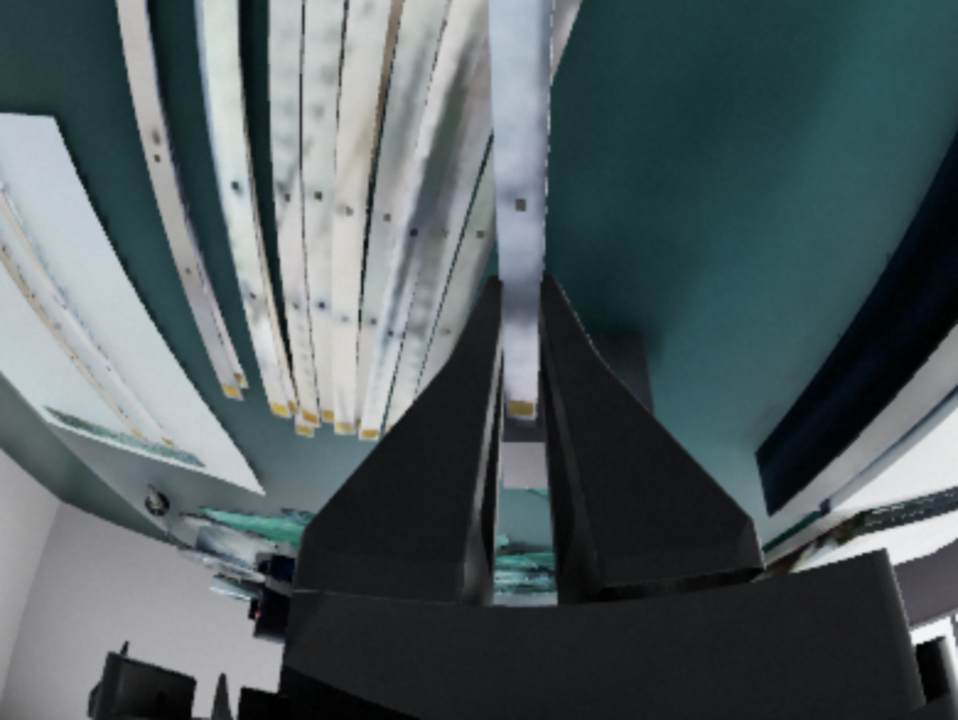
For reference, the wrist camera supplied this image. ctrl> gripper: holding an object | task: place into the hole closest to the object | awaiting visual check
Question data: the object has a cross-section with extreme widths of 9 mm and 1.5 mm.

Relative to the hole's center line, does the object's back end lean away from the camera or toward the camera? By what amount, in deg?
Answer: toward, 3 degrees

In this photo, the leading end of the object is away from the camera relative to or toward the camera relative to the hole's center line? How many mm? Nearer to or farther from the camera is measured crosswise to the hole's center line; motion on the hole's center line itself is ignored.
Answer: away, 0.1 mm
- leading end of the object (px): (521, 417)
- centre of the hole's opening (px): (533, 423)
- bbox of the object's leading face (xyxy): [506, 414, 535, 420]
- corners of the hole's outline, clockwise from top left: (517, 419), (549, 419), (549, 426), (516, 426)
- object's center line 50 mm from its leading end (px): (521, 331)
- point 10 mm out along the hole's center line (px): (533, 408)
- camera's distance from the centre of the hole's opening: 18.5 cm
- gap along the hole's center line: 3.8 mm
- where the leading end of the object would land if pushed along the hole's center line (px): (521, 422)
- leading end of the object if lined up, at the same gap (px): (533, 417)
